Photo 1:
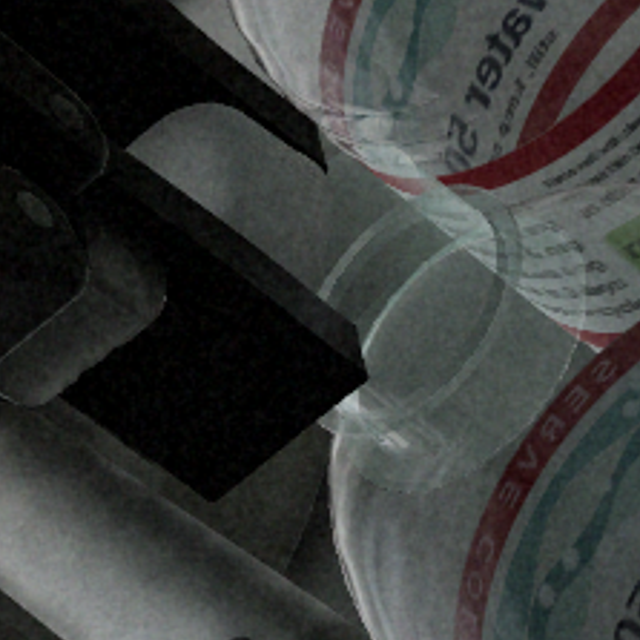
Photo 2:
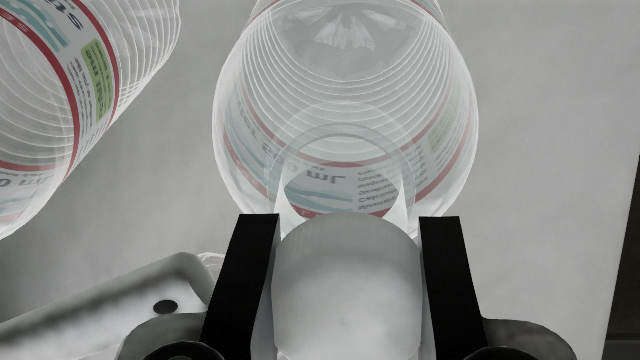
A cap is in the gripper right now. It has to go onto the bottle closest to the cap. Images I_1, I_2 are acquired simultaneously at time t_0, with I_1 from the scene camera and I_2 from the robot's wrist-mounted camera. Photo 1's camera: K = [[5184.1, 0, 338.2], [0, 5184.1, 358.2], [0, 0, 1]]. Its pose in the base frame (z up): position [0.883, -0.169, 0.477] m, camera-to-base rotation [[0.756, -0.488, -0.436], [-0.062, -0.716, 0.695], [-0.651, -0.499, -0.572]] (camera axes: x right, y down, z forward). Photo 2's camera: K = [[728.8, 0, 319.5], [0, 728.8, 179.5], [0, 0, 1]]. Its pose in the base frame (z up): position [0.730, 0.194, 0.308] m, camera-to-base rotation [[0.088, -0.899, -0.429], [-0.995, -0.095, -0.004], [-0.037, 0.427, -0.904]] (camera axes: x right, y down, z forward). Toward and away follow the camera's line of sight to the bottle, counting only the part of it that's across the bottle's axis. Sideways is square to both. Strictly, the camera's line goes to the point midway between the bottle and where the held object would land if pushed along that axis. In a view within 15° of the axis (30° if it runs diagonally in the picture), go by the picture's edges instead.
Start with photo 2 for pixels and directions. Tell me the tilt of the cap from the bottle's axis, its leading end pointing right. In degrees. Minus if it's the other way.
1
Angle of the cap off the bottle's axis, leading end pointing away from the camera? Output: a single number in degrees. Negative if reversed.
-2
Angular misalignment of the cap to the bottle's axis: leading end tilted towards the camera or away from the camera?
Towards
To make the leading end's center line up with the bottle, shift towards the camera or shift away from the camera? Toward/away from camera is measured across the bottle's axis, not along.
Towards
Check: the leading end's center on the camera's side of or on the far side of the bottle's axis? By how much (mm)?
Far side, 8 mm
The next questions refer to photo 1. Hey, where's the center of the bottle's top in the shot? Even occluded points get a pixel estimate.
(402, 306)
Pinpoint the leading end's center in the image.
(229, 276)
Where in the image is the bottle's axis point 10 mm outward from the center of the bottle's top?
(336, 254)
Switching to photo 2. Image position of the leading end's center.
(347, 279)
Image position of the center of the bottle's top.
(341, 194)
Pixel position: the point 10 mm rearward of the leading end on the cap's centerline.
(346, 315)
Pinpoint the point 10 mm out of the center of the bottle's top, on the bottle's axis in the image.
(340, 219)
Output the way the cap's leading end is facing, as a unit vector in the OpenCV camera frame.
[0.05, -0.46, 0.88]
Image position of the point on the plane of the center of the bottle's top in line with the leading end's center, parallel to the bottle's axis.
(348, 232)
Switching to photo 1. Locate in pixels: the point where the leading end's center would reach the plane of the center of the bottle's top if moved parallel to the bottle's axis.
(341, 362)
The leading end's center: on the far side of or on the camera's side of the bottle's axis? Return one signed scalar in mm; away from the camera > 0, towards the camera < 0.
2
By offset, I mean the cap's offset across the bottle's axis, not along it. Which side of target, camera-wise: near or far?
Far.
